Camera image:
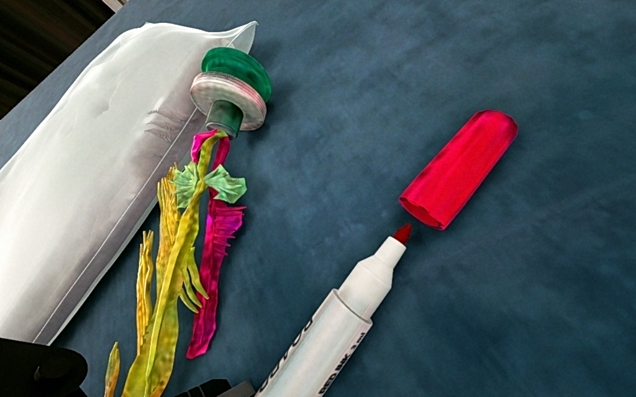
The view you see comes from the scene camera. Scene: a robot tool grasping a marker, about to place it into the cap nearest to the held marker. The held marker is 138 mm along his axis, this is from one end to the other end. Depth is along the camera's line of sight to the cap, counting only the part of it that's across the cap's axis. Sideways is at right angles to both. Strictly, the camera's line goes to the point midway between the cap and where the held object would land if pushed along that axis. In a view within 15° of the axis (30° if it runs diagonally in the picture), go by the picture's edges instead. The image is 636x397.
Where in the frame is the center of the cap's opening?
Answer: (419, 213)
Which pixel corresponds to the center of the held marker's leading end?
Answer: (409, 225)
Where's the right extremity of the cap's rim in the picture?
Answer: (437, 226)
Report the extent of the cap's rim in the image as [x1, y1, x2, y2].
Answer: [403, 201, 438, 226]
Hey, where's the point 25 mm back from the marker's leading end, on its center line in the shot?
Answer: (365, 287)
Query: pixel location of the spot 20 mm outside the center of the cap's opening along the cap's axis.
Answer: (381, 260)
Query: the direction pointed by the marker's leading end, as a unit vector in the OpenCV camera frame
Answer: [0.61, -0.79, 0.08]
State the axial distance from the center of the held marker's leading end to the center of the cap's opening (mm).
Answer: 5.0 mm
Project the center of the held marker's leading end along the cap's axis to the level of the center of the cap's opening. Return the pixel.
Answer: (419, 213)
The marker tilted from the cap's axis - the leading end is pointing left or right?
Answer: left
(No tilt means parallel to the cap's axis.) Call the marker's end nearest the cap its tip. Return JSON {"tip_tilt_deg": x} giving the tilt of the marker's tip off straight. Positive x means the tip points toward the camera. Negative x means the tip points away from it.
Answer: {"tip_tilt_deg": -2}
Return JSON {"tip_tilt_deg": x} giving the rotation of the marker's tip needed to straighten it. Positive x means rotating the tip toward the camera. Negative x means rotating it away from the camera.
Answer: {"tip_tilt_deg": 2}
